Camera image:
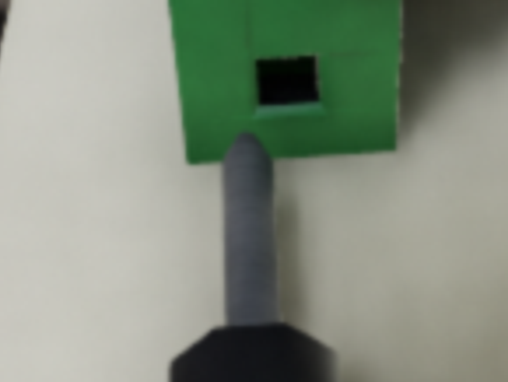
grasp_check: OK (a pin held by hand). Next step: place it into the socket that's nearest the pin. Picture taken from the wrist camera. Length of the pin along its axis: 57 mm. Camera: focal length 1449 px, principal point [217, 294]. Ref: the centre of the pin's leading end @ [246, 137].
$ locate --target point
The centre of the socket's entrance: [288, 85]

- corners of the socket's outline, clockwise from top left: [255, 62], [318, 57], [320, 106], [259, 111]
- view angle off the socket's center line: 40 degrees
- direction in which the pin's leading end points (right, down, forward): [-0.01, -0.76, 0.65]
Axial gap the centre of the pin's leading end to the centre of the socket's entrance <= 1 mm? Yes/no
no
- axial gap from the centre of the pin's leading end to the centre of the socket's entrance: 5.7 mm
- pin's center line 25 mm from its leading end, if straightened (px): [252, 333]
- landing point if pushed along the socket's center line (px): [244, 99]
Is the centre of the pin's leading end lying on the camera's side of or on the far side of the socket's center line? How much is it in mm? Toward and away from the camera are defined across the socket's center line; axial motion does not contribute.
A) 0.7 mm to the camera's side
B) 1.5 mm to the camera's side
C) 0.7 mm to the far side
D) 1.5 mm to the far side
D
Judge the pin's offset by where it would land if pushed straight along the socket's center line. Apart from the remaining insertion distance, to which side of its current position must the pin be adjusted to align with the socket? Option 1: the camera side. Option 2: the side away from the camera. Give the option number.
1
